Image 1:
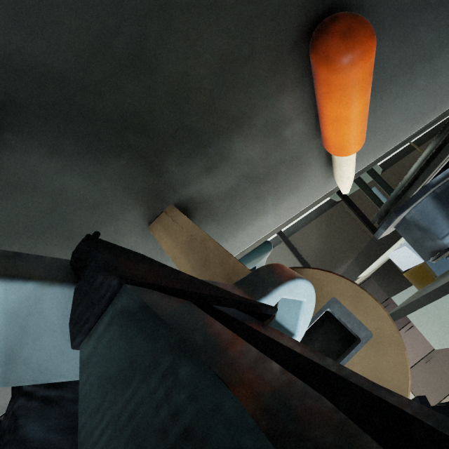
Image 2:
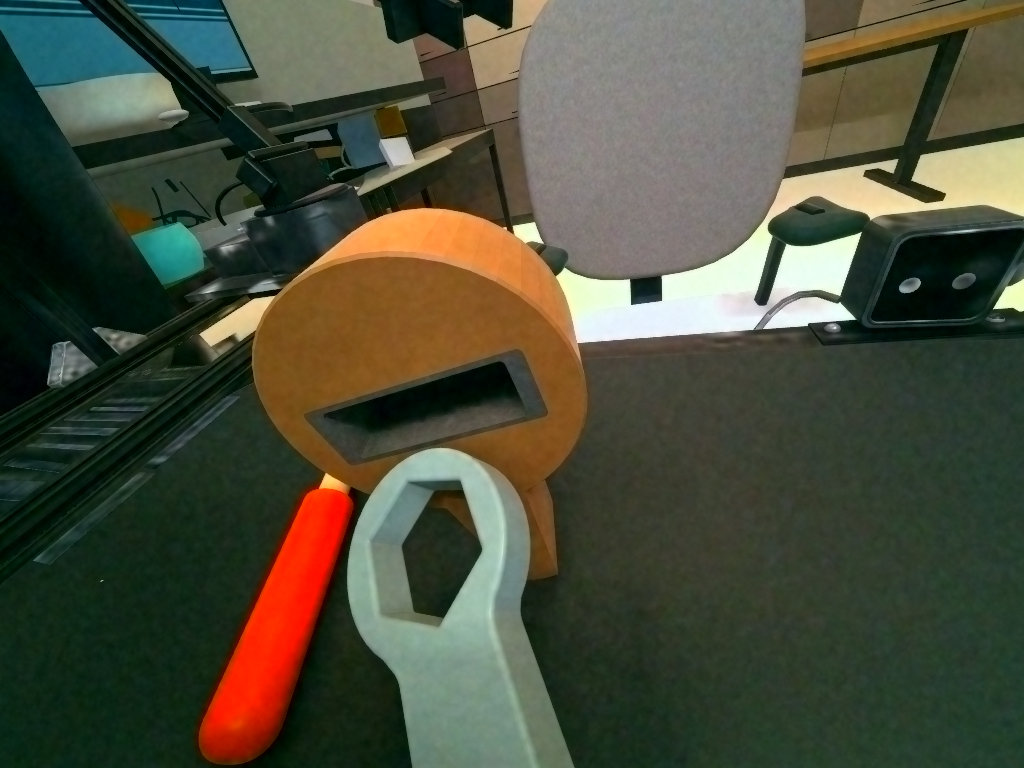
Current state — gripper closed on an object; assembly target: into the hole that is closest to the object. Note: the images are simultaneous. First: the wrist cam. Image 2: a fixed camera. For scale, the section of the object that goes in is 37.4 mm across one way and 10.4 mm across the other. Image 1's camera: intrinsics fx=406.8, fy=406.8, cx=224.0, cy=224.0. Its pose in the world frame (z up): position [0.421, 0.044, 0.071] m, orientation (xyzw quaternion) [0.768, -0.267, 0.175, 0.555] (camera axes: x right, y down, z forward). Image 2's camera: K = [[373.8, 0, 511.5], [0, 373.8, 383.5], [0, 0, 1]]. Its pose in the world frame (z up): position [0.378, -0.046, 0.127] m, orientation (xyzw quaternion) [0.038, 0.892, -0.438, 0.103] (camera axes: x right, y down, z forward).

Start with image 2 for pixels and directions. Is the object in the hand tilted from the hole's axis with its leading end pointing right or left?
left
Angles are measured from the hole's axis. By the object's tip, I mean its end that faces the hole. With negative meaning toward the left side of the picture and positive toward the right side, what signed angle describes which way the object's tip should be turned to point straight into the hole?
+26°
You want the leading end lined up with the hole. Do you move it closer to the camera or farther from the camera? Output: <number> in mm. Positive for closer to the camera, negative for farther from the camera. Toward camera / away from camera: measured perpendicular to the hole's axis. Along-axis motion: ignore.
+14.1
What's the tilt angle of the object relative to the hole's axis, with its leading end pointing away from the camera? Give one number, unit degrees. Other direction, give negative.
-2
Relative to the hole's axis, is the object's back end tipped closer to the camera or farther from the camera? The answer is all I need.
farther
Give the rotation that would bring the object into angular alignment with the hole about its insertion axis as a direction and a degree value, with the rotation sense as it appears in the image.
clockwise 13 deg
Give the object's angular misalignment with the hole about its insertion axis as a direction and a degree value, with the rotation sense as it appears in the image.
anticlockwise 13 deg
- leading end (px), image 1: (293, 324)
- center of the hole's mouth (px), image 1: (301, 367)
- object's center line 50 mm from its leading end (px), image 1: (195, 323)
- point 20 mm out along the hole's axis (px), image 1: (299, 373)
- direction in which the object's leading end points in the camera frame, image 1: [0.62, 0.20, 0.76]
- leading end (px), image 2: (414, 467)
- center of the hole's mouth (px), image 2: (424, 415)
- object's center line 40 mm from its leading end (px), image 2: (467, 670)
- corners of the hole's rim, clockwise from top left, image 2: (321, 414), (503, 359), (529, 415), (361, 458)
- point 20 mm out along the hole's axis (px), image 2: (400, 494)
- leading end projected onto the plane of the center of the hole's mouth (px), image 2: (417, 457)
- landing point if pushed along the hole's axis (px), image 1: (294, 325)
